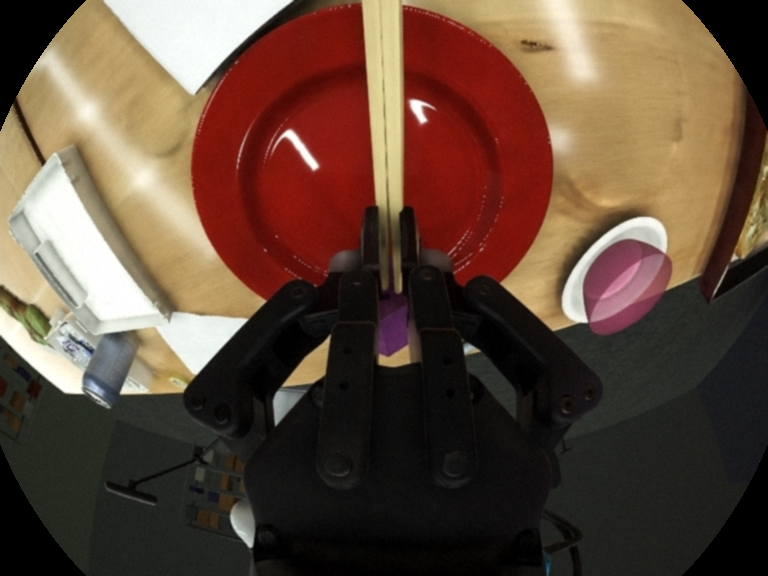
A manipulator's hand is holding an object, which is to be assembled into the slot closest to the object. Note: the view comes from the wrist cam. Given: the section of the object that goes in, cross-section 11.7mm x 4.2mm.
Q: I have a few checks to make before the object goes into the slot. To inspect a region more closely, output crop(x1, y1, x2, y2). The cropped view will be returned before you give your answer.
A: crop(360, 220, 460, 320)
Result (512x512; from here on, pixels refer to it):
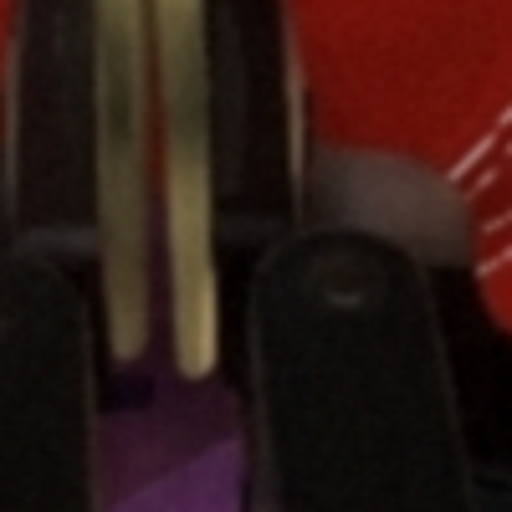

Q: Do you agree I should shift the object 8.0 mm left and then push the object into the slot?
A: No. Tilt the object's rear end 6° left, pivoting on its leading end. Twist it 26° counterclockwise, as seen from its rear end. Then make that move, and slide it straight in.

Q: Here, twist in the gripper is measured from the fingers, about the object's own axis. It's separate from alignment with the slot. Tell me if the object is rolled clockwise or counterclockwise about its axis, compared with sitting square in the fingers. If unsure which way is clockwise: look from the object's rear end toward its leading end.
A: Clockwise

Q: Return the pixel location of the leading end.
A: [162, 354]

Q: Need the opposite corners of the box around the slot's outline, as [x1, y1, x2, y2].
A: [35, 371, 155, 420]

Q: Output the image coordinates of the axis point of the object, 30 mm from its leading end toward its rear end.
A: [156, 133]

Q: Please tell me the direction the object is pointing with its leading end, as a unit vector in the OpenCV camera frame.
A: [0.04, 0.70, 0.72]

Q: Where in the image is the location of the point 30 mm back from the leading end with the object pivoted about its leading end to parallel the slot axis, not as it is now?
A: [124, 131]

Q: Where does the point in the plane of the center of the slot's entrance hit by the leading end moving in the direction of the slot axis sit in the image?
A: [166, 378]
